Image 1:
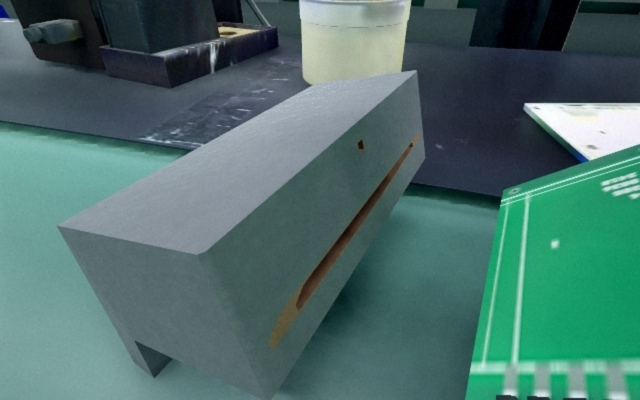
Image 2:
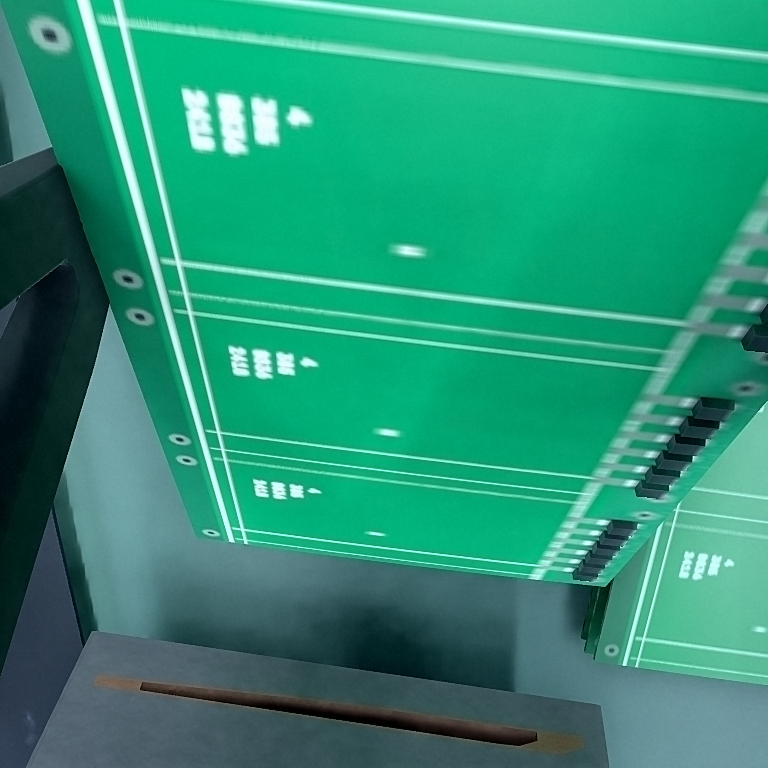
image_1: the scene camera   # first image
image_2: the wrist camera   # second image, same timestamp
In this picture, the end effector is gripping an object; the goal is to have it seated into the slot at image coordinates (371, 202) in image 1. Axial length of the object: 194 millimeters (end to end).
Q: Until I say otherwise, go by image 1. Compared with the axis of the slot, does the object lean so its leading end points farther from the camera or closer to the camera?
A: Farther
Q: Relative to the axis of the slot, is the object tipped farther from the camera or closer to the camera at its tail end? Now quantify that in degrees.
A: 15° closer
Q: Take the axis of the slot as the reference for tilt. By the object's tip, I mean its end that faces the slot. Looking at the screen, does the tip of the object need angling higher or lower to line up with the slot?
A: Higher
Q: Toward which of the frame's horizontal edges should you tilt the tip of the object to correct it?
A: Toward the top edge
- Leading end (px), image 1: (489, 275)
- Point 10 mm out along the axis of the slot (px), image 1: (405, 205)
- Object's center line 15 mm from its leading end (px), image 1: (560, 263)
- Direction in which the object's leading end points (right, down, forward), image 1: [-0.68, 0.31, 0.66]
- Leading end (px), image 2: (400, 559)
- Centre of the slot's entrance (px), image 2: (339, 711)
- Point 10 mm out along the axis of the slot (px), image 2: (343, 679)
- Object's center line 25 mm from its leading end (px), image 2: (410, 508)
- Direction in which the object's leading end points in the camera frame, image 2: [-0.05, 0.53, 0.85]
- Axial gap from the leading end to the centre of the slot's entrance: 31.3 mm
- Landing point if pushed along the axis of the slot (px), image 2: (383, 663)
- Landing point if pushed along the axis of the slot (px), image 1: (368, 256)
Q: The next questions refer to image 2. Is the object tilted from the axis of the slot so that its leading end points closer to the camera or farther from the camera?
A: Farther
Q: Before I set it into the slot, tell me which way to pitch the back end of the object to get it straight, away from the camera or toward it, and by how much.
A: Away from the camera by 25°
